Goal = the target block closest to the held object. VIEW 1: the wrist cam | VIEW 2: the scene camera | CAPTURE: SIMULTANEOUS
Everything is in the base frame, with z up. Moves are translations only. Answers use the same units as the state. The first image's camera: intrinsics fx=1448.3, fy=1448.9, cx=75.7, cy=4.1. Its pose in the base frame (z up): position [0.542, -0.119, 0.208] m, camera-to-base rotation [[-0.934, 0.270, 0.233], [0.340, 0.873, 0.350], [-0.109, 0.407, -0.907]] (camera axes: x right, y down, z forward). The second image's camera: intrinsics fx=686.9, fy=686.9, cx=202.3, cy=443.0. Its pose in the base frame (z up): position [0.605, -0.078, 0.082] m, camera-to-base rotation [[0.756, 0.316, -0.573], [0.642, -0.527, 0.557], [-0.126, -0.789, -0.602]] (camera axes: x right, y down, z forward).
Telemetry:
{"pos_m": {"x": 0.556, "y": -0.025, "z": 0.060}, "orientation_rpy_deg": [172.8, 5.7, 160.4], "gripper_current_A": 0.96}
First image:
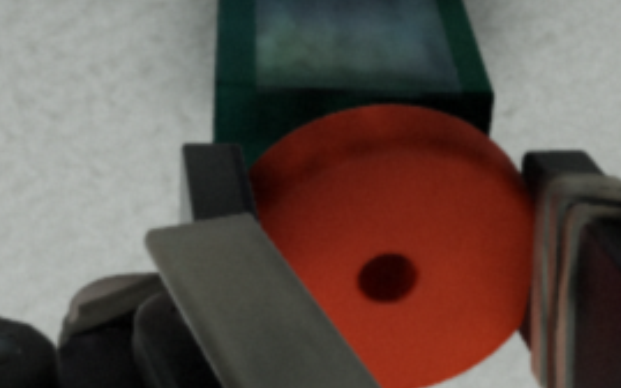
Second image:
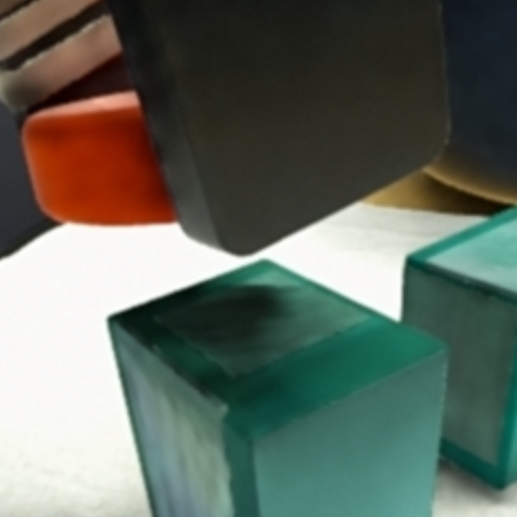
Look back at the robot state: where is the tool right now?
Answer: {"x": 0.556, "y": -0.025, "z": 0.060}
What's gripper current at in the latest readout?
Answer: 0.96 A
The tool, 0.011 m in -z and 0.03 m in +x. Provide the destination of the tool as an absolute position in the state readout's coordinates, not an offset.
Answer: {"x": 0.586, "y": -0.025, "z": 0.049}
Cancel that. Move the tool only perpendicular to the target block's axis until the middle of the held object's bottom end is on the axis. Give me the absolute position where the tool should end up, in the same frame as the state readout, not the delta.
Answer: {"x": 0.558, "y": -0.023, "z": 0.060}
